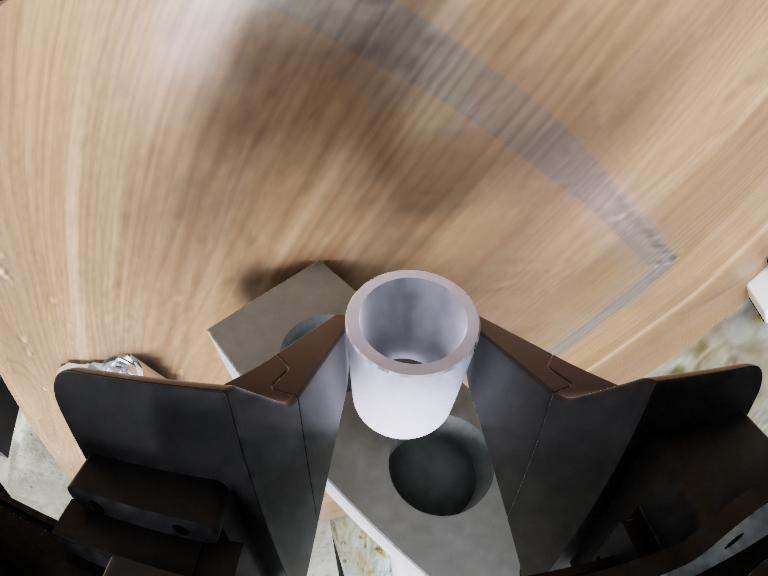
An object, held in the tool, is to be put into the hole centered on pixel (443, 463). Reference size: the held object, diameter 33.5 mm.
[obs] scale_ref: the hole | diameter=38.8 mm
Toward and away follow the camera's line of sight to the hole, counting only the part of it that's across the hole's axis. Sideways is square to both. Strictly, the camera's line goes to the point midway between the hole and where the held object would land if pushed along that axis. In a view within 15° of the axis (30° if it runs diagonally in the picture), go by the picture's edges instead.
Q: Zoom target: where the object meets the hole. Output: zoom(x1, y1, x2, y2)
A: zoom(200, 226, 550, 576)
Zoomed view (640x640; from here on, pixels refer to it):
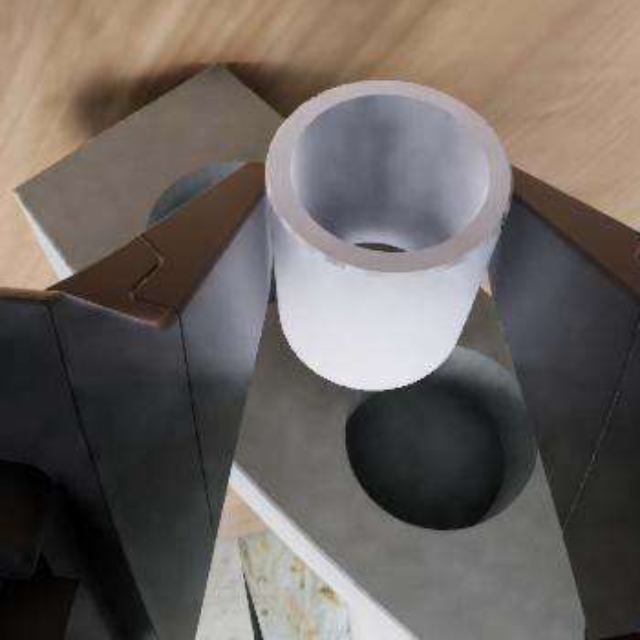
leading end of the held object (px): (371,304)
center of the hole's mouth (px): (444,434)
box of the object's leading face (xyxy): [278, 227, 463, 391]
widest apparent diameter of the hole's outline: 194 px
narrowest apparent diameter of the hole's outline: 184 px
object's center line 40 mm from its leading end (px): (390,169)
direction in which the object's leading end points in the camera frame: [-0.02, 0.67, 0.74]
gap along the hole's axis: 18.9 mm
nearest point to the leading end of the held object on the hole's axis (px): (467,407)
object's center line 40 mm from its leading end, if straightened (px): (405,177)
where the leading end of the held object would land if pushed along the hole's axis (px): (361,342)
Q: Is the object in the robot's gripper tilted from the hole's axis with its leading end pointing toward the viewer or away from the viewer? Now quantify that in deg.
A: 0 degrees
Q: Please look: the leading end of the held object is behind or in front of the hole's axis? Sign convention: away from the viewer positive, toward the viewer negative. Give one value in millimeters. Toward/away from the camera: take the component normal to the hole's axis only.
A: 10.2
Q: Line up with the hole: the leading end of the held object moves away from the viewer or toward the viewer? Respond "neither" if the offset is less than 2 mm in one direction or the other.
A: toward
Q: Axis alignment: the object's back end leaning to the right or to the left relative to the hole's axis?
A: left
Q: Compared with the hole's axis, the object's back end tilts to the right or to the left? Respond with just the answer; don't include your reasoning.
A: left
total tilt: 3 degrees
